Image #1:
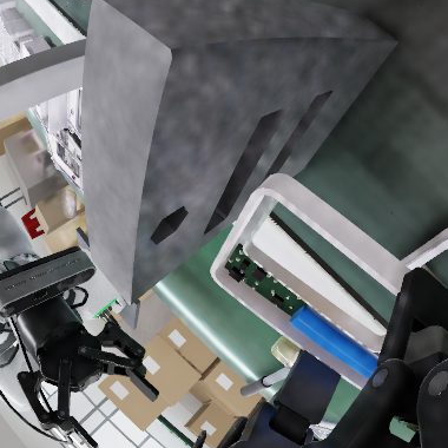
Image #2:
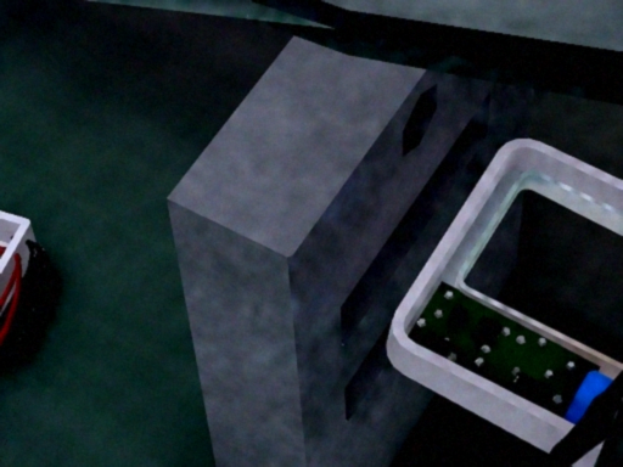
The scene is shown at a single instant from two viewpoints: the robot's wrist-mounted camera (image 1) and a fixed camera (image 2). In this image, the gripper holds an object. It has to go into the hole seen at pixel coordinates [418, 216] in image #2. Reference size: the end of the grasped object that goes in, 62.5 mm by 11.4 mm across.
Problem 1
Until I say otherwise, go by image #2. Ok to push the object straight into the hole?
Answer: No. Swing the object's tail end 3° up in the image and 7° towards the camera, pivoting on its leading end. Shift the object 2 mm up in the image and 14 mm away from the camera. Then slide it straight in.
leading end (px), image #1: (235, 228)
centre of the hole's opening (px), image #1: (239, 179)
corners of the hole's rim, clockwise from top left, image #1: (261, 116), (291, 105), (226, 218), (202, 236)
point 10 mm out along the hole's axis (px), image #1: (258, 197)
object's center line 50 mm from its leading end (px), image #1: (340, 306)
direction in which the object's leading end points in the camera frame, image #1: [-0.80, -0.60, 0.00]
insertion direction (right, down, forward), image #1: [-0.73, -0.68, 0.07]
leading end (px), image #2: (445, 241)
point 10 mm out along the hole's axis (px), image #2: (456, 234)
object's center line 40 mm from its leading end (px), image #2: (610, 327)
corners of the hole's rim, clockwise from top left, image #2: (490, 90), (487, 135), (342, 348), (340, 307)
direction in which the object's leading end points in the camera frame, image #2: [-0.87, -0.46, 0.20]
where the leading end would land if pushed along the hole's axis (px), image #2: (397, 219)
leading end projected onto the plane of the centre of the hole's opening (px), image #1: (213, 207)
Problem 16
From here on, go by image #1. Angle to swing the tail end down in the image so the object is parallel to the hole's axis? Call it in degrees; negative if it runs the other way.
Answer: +6
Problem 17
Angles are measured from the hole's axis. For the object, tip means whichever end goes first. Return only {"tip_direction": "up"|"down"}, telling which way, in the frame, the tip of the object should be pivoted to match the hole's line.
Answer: {"tip_direction": "up"}
